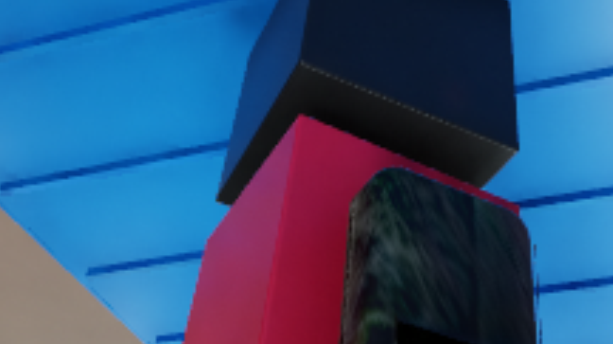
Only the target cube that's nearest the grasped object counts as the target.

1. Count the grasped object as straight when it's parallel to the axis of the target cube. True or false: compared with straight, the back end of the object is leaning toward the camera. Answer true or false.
false
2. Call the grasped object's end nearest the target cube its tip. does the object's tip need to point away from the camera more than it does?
yes
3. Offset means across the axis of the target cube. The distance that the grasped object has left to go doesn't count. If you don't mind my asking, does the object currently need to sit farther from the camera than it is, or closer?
closer
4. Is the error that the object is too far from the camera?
Yes
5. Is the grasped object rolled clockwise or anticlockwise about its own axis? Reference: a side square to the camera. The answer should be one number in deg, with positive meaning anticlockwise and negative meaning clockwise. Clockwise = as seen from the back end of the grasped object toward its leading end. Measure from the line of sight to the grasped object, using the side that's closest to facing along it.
-24
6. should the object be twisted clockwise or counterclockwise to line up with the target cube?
counterclockwise
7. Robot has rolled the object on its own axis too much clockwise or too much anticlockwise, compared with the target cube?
clockwise
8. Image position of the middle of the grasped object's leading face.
(356, 222)
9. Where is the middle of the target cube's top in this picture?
(360, 178)
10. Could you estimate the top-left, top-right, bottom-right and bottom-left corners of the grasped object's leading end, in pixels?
(300, 111), (521, 204), (399, 306), (206, 239)
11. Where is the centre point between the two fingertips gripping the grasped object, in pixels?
(349, 270)
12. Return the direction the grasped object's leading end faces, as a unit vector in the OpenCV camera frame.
[0.05, -0.78, 0.63]
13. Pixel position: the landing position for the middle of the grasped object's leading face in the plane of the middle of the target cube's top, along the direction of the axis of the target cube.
(359, 188)
